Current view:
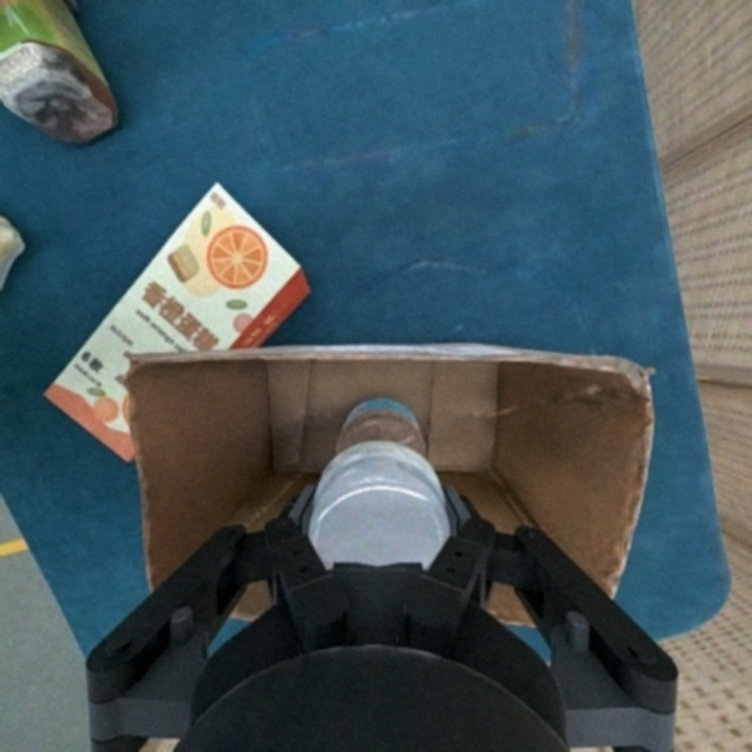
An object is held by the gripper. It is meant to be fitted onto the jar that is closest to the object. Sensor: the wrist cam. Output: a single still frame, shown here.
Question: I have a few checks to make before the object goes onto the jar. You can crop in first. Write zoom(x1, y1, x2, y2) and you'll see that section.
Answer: zoom(260, 370, 470, 580)
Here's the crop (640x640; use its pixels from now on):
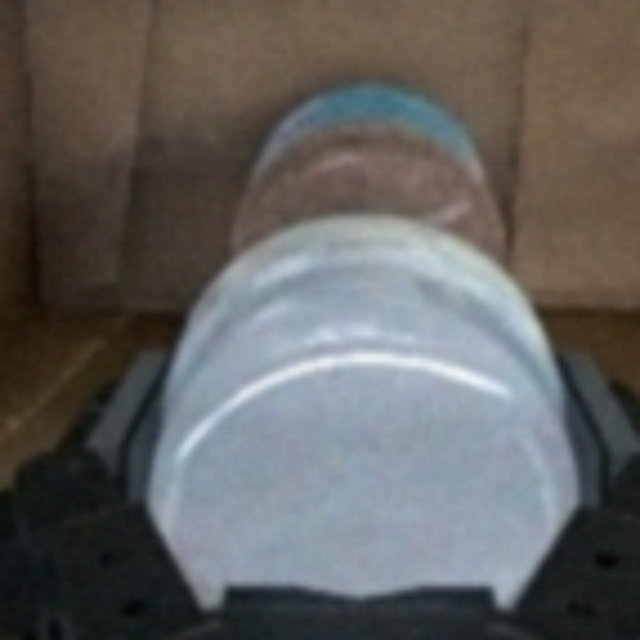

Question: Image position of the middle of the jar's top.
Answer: [367, 282]

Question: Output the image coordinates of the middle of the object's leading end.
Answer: [363, 392]

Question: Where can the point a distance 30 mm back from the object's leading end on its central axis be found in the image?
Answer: [363, 502]

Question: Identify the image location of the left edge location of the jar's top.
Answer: [236, 279]

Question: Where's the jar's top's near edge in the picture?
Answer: [369, 154]

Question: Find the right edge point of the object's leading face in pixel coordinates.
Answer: [552, 395]

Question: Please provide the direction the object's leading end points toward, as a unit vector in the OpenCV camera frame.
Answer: [0.01, -0.16, 0.99]

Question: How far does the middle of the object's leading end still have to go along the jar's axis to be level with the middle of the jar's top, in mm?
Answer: 42.7 mm

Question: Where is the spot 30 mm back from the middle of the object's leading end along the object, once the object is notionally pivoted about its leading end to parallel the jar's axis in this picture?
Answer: [362, 499]

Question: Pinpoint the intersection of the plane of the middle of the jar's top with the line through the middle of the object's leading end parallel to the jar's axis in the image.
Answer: [365, 292]

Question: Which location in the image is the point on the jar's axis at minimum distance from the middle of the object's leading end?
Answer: [366, 379]

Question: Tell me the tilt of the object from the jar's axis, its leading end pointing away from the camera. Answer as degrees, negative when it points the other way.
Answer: -1
